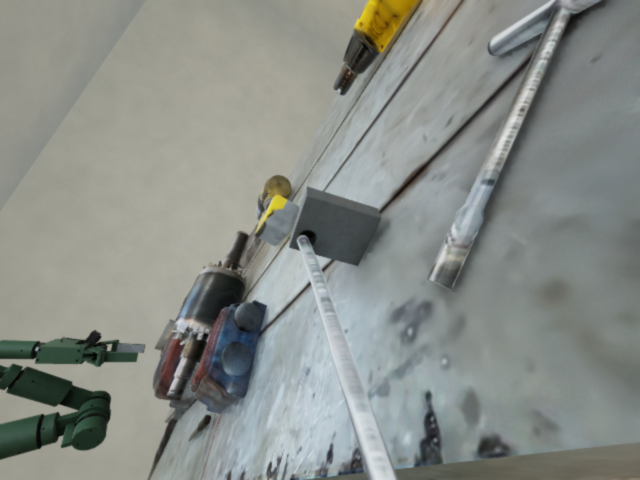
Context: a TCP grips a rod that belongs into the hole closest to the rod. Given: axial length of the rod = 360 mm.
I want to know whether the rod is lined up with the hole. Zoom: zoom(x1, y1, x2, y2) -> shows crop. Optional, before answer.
zoom(250, 190, 350, 290)
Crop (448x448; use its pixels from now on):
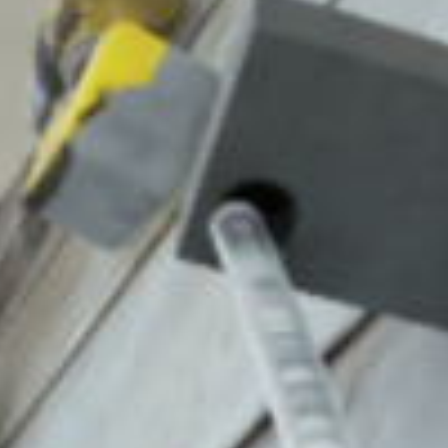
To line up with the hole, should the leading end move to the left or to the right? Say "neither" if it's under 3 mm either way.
Right
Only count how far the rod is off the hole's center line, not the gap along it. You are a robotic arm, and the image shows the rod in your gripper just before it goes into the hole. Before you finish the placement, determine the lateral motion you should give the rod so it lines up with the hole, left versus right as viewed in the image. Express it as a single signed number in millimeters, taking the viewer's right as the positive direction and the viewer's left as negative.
+3.7 mm
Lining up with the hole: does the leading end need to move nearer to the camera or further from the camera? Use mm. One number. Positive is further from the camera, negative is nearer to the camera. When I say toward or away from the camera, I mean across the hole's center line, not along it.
-0.9
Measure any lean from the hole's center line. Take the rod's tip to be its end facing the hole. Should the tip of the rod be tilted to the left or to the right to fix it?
The tip should be tilted to the right.
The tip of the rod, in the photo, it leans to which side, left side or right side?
left
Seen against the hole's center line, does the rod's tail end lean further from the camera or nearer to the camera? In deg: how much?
Nearer, 3°
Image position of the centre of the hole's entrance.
[256, 217]
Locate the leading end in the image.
[235, 224]
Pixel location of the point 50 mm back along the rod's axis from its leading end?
[283, 383]
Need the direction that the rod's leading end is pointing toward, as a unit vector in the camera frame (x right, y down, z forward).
[-0.19, -0.47, 0.86]
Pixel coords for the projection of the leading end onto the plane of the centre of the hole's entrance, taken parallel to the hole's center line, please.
[235, 220]
